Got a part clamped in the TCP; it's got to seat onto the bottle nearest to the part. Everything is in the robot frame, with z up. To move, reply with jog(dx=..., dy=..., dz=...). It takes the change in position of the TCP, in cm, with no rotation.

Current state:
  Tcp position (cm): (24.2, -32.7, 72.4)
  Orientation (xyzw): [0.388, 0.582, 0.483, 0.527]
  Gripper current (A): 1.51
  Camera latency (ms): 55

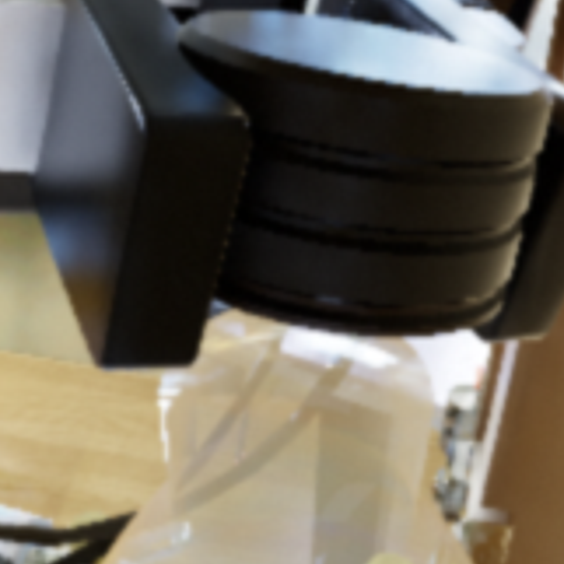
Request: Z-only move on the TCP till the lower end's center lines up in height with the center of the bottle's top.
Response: jog(dx=0.0, dy=0.0, dz=-1.4)
